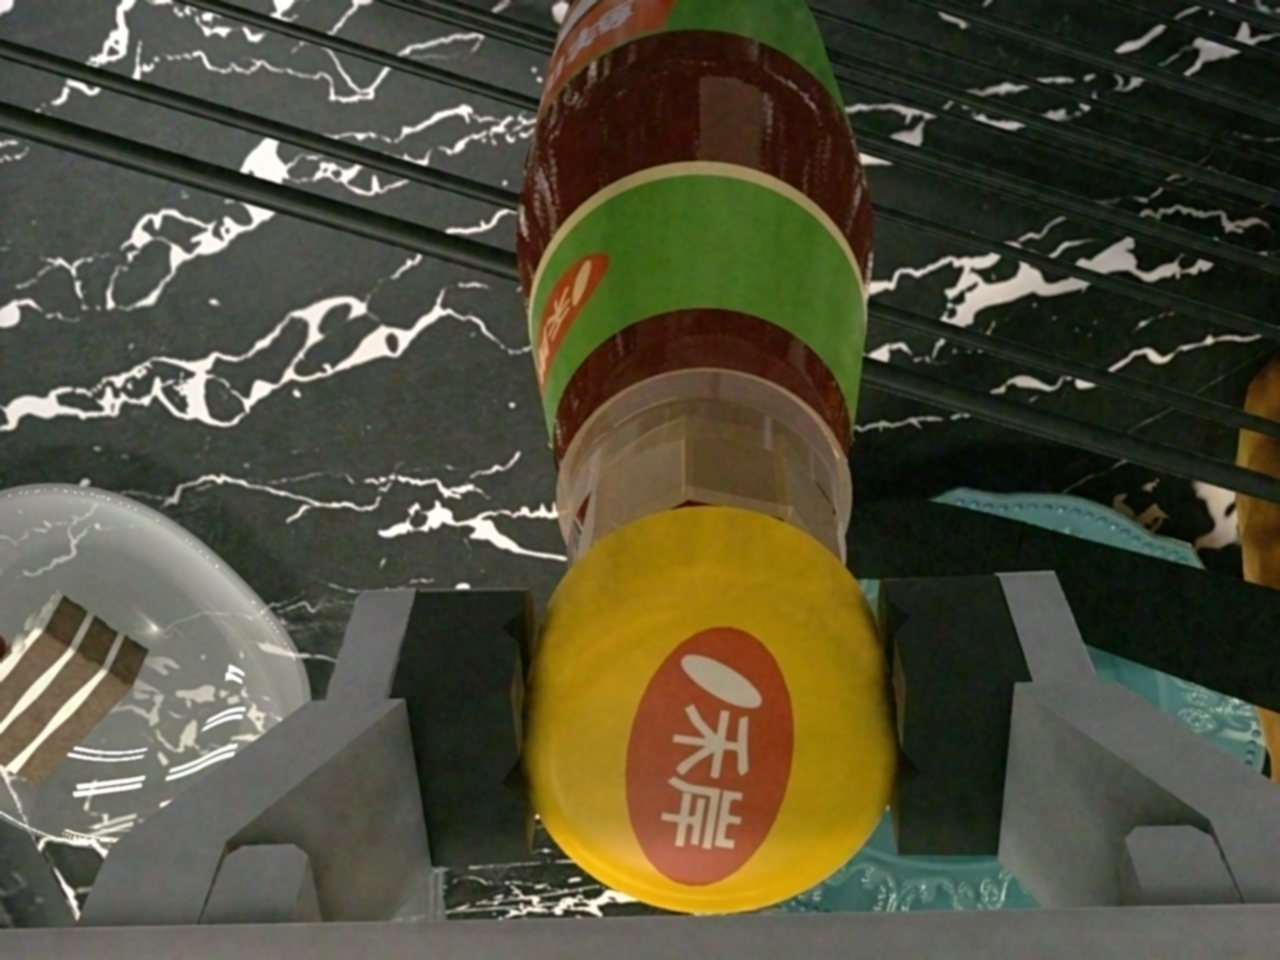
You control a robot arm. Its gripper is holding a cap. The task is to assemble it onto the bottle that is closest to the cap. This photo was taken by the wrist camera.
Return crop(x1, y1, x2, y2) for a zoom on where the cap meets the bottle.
crop(440, 340, 990, 890)
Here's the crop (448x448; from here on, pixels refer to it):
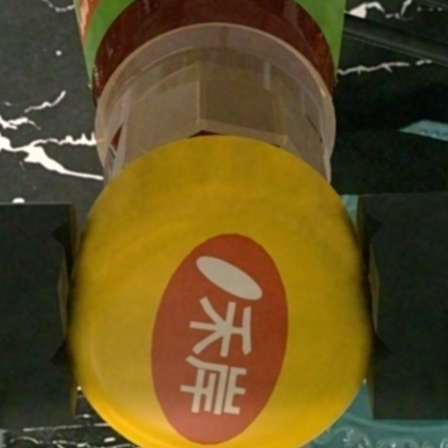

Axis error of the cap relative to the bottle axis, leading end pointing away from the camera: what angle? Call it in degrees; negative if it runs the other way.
12

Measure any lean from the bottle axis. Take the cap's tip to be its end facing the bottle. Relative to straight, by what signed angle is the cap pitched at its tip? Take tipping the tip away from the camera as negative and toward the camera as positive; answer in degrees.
-12°

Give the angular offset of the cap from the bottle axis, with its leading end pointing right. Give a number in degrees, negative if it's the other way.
0

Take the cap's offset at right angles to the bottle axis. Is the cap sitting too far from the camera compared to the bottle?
Yes

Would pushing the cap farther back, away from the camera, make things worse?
Yes

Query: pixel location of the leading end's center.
(218, 267)

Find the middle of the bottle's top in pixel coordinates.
(217, 214)

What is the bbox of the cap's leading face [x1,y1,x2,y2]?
[78, 134, 359, 390]

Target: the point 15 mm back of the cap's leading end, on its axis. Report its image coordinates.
(219, 332)

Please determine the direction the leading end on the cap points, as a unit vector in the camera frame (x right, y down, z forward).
[0.03, -0.31, 0.95]

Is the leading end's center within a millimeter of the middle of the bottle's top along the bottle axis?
no

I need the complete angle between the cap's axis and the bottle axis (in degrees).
12 degrees
